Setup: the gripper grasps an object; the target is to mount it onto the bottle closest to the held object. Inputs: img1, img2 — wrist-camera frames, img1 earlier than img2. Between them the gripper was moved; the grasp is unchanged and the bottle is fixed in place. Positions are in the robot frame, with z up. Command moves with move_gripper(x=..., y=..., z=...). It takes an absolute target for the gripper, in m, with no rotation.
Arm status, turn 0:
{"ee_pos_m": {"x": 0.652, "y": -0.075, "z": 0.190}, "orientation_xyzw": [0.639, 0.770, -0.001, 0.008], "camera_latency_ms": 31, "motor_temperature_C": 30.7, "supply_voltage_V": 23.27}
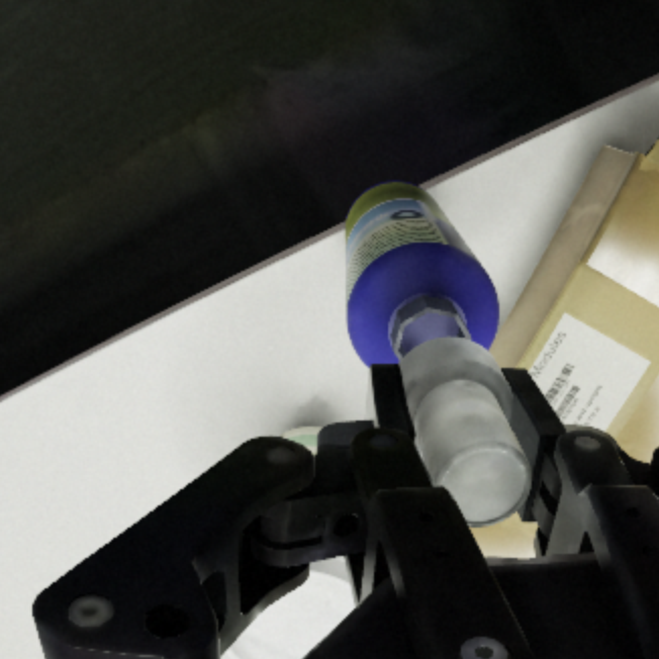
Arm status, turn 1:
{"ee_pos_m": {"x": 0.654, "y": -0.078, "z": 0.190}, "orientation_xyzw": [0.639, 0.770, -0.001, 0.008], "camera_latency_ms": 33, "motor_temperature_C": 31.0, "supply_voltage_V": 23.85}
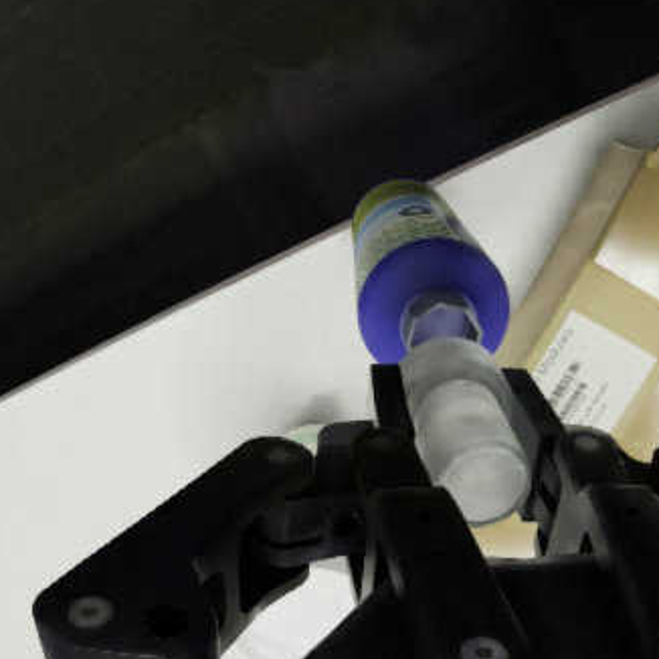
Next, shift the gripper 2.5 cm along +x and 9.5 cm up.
move_gripper(x=0.679, y=-0.078, z=0.285)
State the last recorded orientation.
[0.639, 0.770, -0.001, 0.008]
